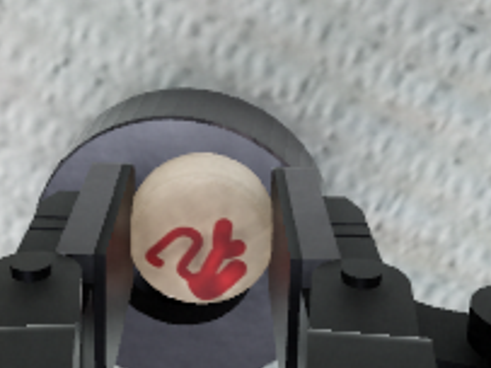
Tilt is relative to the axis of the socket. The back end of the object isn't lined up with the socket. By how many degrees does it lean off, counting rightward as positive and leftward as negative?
+6.5°
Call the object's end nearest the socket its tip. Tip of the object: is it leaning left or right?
Left.
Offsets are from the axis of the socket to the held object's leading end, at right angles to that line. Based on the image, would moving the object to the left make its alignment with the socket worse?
No
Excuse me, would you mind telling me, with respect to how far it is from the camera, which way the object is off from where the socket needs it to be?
Too near the camera
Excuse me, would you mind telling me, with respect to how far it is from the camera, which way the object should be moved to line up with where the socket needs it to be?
Farther from the camera
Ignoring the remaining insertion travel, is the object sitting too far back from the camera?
No.
